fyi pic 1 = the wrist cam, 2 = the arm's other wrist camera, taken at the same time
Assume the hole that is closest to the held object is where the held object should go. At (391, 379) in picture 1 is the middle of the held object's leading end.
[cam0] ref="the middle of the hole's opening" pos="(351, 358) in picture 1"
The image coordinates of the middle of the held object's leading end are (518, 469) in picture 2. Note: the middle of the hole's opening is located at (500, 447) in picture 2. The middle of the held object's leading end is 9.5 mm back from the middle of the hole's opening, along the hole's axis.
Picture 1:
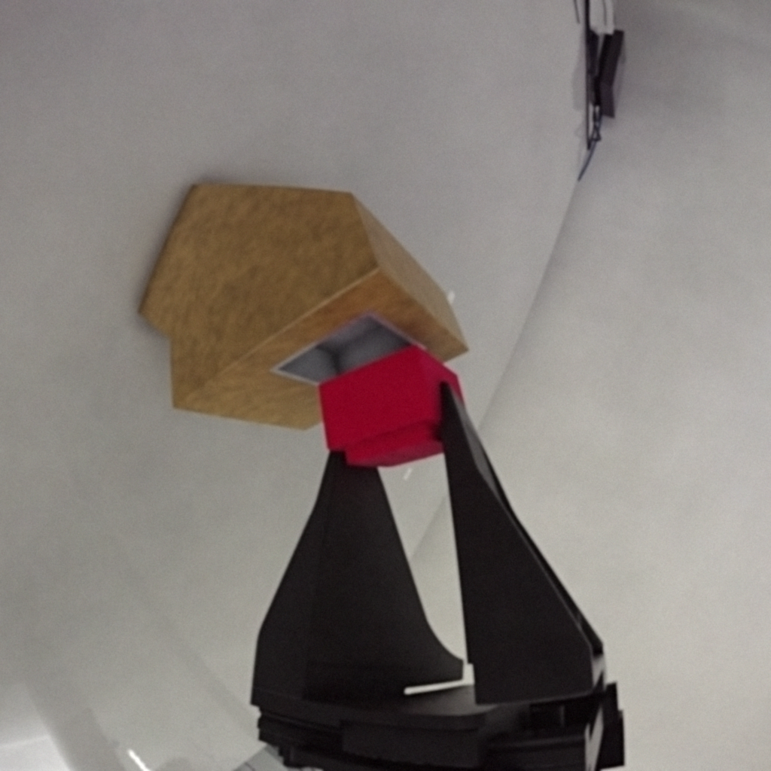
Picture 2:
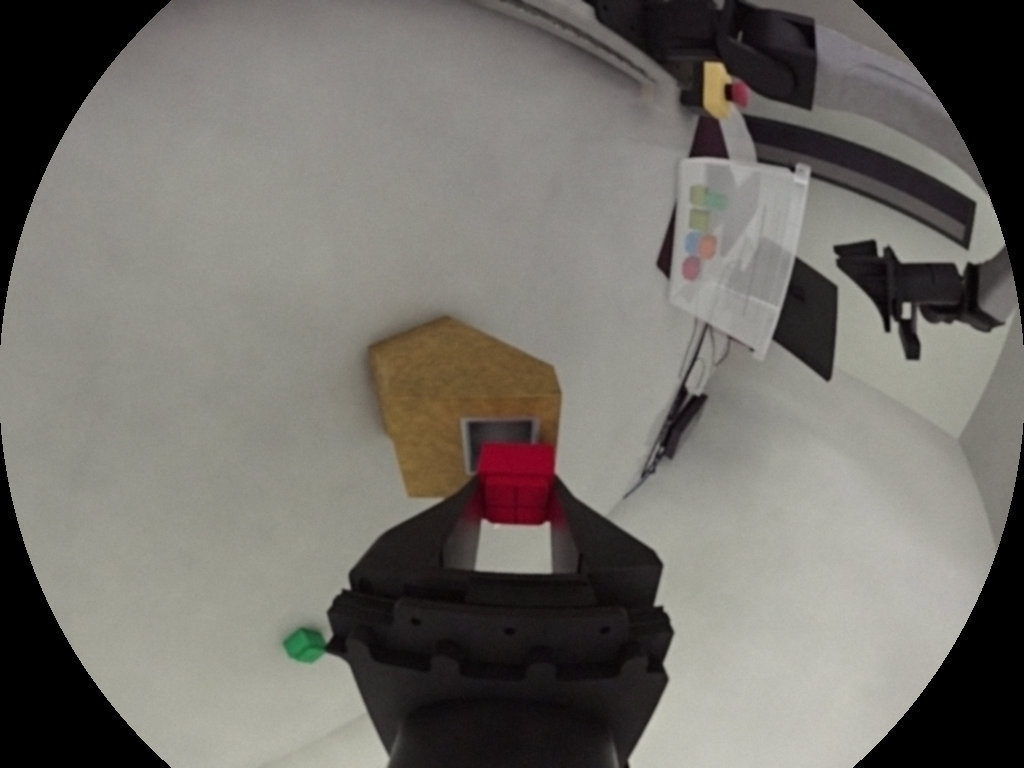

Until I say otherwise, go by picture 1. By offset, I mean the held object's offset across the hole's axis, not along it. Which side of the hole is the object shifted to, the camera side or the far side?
The far side, 1.9 mm.

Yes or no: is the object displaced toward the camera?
No

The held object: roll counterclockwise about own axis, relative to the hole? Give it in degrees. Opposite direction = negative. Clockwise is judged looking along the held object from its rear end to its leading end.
0

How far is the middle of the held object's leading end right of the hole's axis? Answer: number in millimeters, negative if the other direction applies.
9.8

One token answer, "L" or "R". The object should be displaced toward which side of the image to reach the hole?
L

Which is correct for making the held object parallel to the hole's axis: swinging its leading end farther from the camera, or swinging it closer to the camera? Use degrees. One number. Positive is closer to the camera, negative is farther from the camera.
-1
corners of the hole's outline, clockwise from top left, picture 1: (277, 369), (367, 314), (419, 349), (340, 389)
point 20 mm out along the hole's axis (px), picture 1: (369, 418)
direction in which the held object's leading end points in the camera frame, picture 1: [-0.18, -0.92, 0.34]
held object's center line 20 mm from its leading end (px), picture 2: (516, 500)
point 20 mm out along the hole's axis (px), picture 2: (501, 476)
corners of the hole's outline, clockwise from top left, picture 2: (464, 421), (535, 420), (533, 470), (469, 472)
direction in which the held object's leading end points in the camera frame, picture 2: [0.06, -0.48, 0.88]
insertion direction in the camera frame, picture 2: [-0.04, -0.50, 0.86]
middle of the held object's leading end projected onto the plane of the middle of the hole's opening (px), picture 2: (517, 456)
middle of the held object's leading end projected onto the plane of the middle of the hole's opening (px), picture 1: (383, 351)

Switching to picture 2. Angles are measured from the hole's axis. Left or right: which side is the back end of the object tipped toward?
Left

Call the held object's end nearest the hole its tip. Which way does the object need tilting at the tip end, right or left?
Left
